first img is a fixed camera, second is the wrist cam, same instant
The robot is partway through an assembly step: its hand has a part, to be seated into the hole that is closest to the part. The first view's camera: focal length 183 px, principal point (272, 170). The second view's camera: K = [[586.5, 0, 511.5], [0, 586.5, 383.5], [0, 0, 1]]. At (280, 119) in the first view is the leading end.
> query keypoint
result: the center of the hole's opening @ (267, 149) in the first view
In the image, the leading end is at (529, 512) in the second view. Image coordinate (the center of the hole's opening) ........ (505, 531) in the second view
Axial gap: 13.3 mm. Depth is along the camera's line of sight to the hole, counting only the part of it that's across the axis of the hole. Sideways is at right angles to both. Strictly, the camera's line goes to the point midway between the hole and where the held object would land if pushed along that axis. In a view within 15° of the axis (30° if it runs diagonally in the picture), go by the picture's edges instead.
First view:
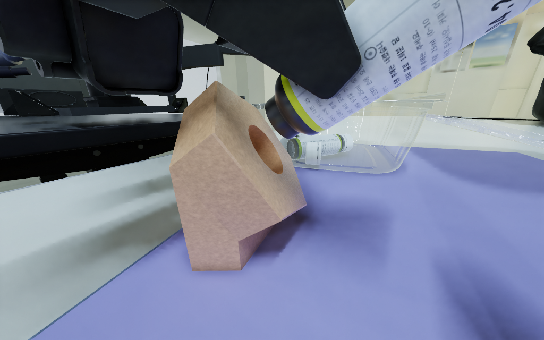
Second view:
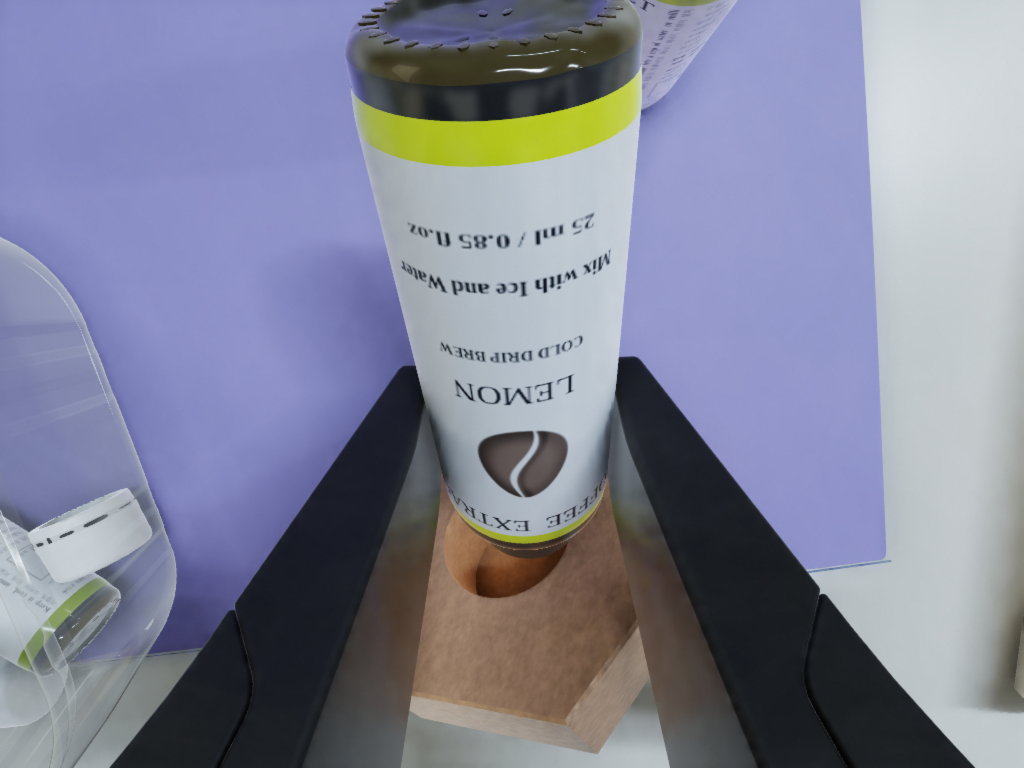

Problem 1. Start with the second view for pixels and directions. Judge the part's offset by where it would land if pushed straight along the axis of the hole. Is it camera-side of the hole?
Yes.
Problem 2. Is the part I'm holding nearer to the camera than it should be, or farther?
It's nearer than it should be.
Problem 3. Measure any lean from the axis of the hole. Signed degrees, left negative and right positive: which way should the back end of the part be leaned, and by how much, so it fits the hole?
-14°
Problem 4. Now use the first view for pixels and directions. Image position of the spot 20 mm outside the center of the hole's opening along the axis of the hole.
(306, 123)
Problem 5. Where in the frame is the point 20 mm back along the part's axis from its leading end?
(328, 83)
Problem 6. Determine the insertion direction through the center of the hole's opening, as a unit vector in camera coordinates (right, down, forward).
[-0.81, 0.48, 0.34]
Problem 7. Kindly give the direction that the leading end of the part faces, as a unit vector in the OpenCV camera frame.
[-0.71, 0.40, 0.58]
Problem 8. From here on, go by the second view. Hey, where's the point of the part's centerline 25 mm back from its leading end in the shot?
(521, 407)
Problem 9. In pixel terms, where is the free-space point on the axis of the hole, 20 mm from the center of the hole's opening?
(464, 472)
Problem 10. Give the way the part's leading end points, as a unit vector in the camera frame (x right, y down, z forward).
[0.06, 0.70, 0.71]
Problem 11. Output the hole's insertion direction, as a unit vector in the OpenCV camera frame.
[0.33, 0.65, 0.68]
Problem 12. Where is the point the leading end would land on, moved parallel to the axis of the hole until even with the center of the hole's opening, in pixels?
(552, 550)
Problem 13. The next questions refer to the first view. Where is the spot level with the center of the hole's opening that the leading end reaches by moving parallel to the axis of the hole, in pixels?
(252, 139)
